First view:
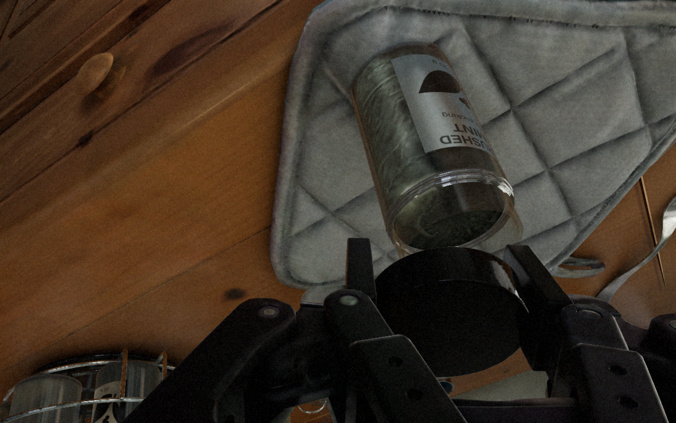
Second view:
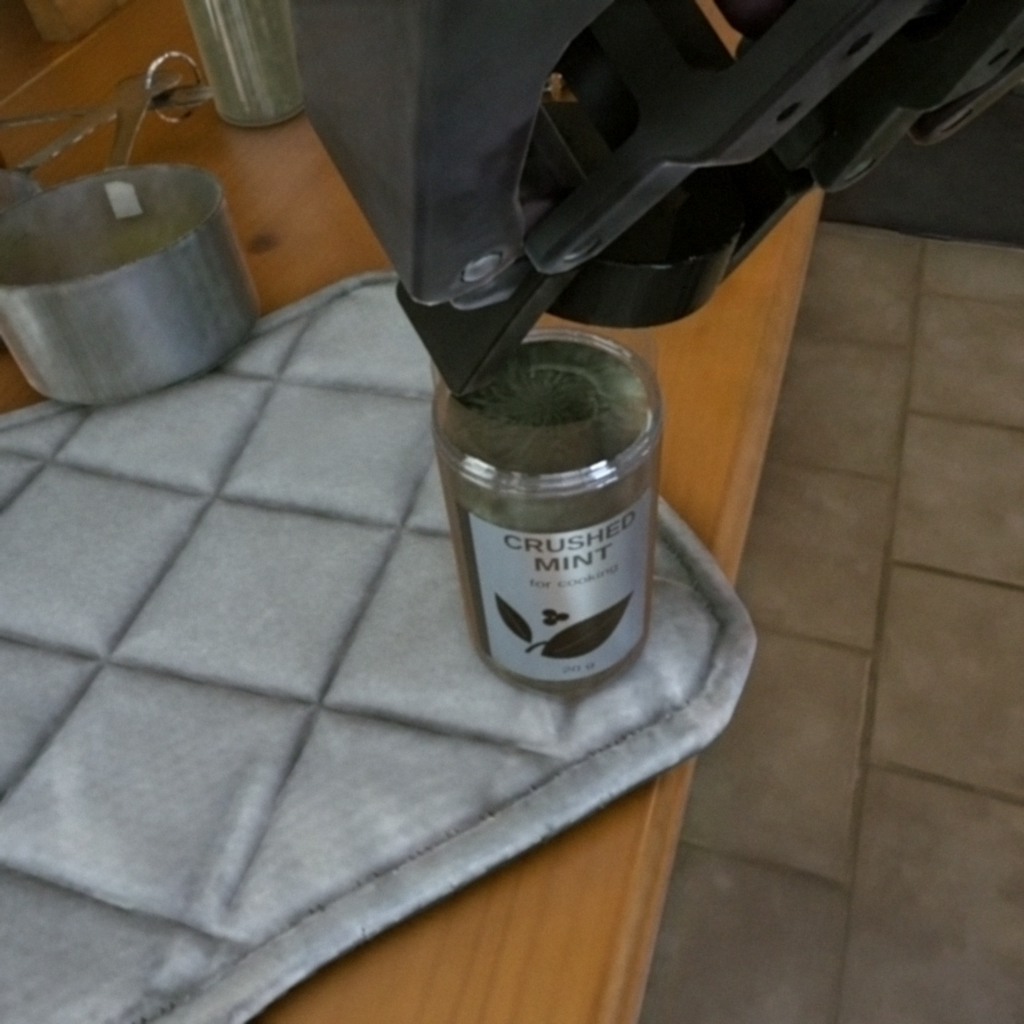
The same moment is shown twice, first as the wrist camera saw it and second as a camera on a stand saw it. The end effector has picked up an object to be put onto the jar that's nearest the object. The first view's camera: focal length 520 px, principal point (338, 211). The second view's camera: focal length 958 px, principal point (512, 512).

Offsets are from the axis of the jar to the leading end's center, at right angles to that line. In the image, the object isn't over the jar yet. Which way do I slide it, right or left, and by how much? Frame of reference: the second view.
Left, 8.8 mm

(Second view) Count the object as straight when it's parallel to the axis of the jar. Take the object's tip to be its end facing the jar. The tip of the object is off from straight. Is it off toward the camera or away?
away

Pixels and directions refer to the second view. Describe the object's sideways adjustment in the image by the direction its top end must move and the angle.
Left, 14°

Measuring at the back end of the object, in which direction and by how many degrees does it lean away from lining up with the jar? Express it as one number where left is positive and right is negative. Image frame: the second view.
-14°

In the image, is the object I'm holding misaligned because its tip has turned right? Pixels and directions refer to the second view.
No

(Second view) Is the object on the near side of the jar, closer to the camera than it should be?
No

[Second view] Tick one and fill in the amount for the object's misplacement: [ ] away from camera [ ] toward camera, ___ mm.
Away from camera, 7.0 mm
